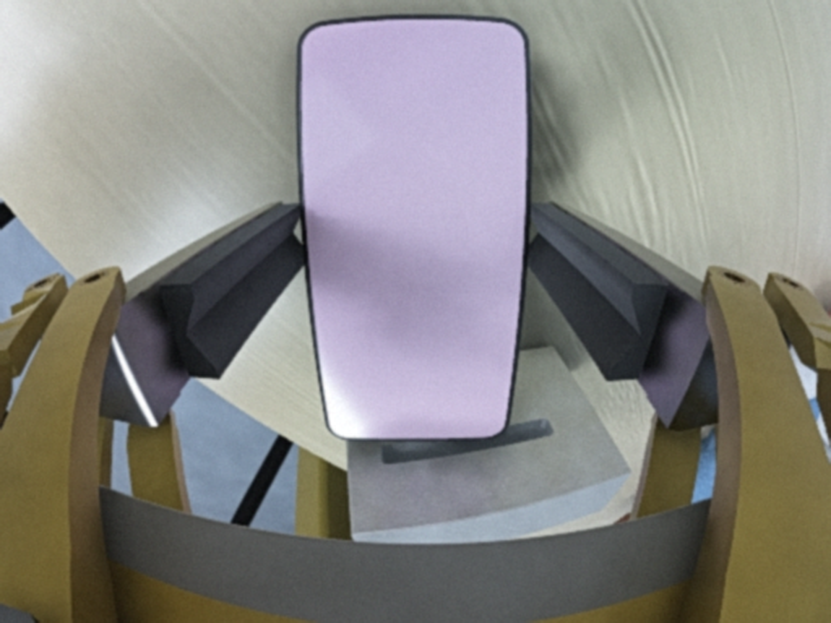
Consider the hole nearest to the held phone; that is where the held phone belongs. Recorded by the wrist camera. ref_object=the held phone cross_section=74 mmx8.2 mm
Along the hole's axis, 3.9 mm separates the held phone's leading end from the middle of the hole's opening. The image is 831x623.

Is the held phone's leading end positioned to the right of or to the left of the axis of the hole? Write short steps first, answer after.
Leading end at (417, 437), hole at (470, 442)
Gap along the axis ≈ 3.9 mm
Pushed straight in, it lands at (417, 442)
Its miss has a component of 52.9 px to the left
Scale that way ≈ 2.39 px/mm
Offset = 52.9 / 2.39 = 22.1 mm
Answer: left
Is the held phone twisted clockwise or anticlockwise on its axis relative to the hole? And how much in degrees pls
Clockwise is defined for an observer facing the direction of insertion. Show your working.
Across its leading end, its midline runs from (338, 435) to (496, 435)
Matched to the hole, that would run from (337, 444) to (493, 427)
So it's rolled about 9° clockwise
Answer: clockwise, 9°
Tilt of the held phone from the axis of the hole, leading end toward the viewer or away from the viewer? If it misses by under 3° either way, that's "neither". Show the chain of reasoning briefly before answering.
Leading end at (417, 437)
50 mm back along its center line: (416, 325)
If it were straight, that would be at (416, 344)
The difference has a component of 21.8 px away from the viewer
At about 1.86 px/mm, that's 21.8 / 1.86 = 11.7 mm
Its back end leans asin(11.7 / 50) = 14° that way, so its leading end points toward the viewer
Answer: toward
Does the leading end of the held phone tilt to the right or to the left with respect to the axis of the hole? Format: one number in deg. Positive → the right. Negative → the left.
1
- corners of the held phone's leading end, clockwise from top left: (340, 430), (495, 429), (498, 441), (336, 441)
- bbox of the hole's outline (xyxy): [381, 419, 553, 463]
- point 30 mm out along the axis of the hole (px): (478, 394)
